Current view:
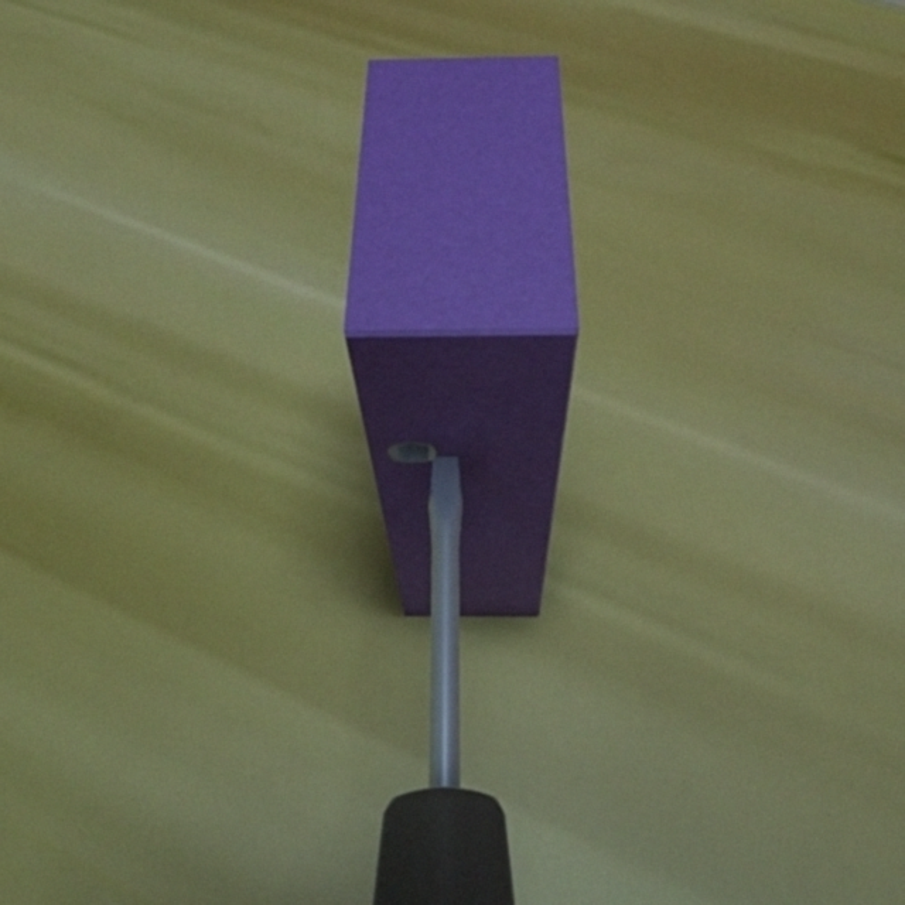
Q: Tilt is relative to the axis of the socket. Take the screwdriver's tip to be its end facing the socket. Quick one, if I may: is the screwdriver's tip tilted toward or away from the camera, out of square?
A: Away
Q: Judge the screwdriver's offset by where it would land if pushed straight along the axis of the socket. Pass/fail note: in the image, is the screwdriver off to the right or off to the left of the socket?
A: Off to the right
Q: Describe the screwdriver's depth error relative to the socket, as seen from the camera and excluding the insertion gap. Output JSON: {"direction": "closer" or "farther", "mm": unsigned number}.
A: {"direction": "closer", "mm": 3}
